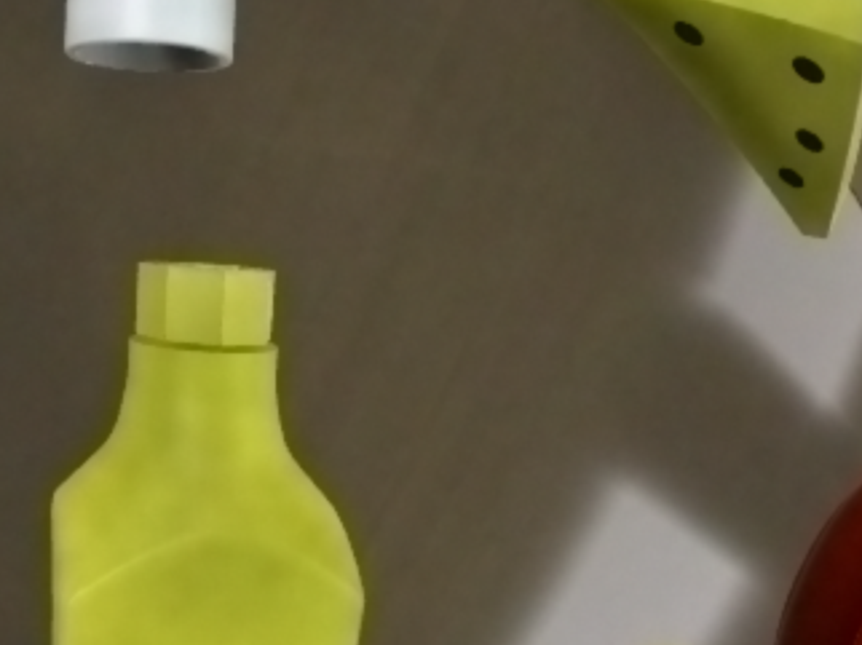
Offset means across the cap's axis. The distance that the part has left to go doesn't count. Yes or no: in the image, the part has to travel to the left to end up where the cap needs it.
Yes

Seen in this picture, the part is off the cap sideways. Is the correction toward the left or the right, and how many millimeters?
Toward the left, 10.7 mm

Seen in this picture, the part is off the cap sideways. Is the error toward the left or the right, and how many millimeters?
Toward the right, 10.7 mm
